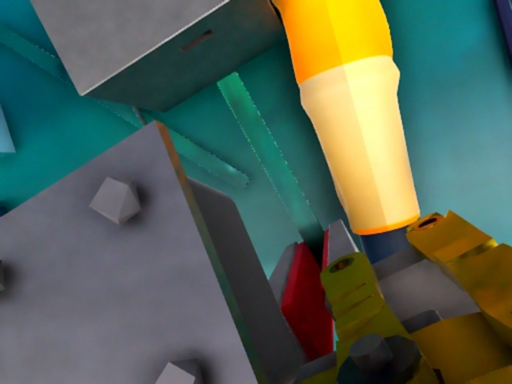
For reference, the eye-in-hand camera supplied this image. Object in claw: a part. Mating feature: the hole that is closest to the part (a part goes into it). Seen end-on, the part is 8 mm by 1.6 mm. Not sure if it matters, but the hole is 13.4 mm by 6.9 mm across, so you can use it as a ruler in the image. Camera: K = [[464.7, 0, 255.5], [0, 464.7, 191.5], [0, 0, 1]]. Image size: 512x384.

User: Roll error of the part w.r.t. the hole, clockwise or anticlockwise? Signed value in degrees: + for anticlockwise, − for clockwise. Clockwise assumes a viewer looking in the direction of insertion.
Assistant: -4
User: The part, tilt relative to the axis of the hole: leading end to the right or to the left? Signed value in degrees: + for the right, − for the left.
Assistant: -1
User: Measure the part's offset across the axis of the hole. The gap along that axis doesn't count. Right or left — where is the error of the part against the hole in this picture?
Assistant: Right
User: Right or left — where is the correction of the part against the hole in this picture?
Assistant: Left
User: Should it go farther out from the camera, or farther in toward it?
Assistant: Farther in toward the camera, 2 mm.
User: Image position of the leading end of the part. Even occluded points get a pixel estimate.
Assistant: [226, 77]
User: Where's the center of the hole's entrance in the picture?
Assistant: [196, 41]
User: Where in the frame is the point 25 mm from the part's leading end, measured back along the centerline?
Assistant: [260, 138]
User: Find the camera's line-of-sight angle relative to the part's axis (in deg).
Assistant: 75
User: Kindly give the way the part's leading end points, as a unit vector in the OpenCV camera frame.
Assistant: [-0.48, -0.88, 0.02]
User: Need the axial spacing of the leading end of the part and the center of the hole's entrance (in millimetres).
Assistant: 16
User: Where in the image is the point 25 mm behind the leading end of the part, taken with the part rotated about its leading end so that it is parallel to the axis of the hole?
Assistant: [259, 138]
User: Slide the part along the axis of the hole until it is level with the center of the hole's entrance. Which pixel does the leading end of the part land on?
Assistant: [206, 38]
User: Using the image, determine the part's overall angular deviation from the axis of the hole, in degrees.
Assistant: 1
